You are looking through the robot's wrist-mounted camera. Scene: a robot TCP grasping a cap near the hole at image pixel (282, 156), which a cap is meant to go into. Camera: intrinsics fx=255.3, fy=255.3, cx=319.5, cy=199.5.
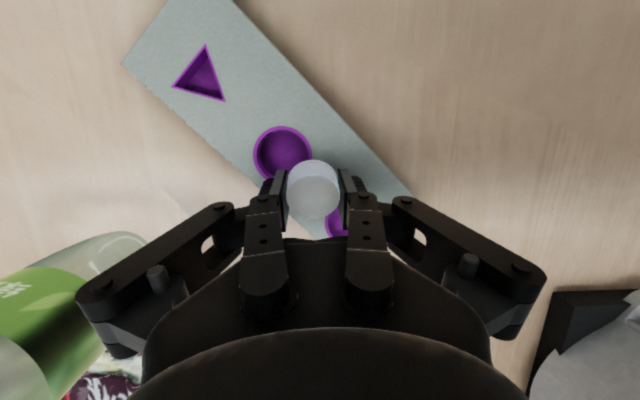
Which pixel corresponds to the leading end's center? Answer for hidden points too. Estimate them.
[312, 182]
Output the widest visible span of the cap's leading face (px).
50
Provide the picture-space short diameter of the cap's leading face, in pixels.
43
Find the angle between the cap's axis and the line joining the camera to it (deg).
31
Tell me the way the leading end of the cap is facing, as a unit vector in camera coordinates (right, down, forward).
[-0.04, -0.57, 0.82]
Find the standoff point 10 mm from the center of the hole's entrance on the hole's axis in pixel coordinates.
[280, 158]
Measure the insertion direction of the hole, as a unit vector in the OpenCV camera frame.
[-0.04, -0.27, 0.96]
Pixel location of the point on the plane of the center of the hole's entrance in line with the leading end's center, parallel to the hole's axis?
[312, 179]
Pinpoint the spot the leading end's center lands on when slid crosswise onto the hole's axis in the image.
[281, 158]
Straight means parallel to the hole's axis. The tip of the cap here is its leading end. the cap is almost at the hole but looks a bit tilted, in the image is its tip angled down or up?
its tip is angled up.
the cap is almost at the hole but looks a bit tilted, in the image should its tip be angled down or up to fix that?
its tip should be angled down.
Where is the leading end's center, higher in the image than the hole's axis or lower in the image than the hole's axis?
Lower
